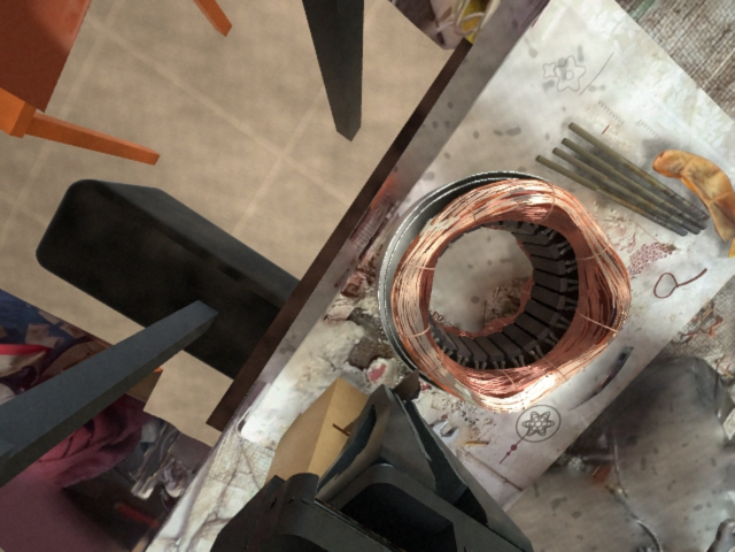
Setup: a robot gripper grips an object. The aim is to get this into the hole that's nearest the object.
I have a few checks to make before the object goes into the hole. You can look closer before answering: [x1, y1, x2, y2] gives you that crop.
[270, 380, 390, 500]
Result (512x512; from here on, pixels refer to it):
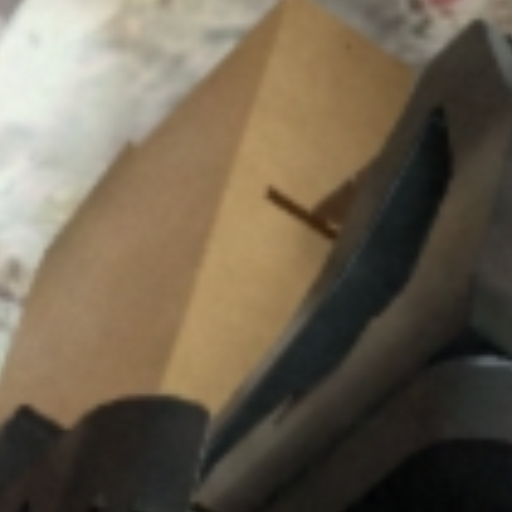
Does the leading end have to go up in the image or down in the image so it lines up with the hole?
up
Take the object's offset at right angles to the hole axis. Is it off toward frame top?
No
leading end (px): [347, 227]
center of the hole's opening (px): [304, 215]
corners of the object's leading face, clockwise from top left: [311, 208], [383, 239], [382, 245], [311, 215]
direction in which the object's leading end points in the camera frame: [-0.58, 0.69, 0.42]
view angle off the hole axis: 44 degrees
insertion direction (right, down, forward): [-0.59, 0.69, 0.41]
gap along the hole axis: 6 mm
